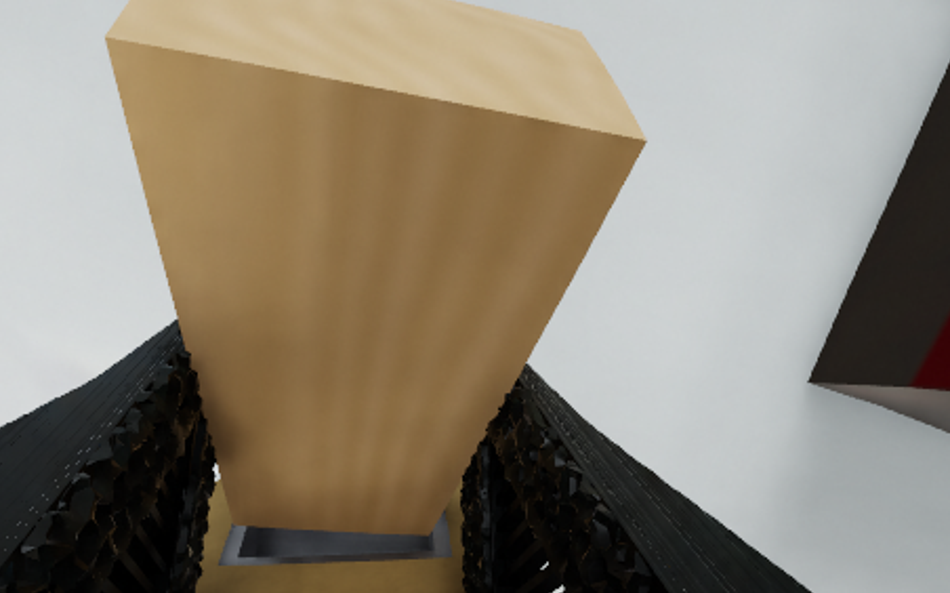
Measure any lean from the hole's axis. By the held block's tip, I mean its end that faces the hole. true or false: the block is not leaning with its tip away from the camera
false
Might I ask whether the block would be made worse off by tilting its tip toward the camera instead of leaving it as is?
No
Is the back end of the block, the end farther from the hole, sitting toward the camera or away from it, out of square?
Toward the camera
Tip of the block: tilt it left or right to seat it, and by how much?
Right by 6.8°
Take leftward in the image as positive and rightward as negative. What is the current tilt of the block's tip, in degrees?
6.8°
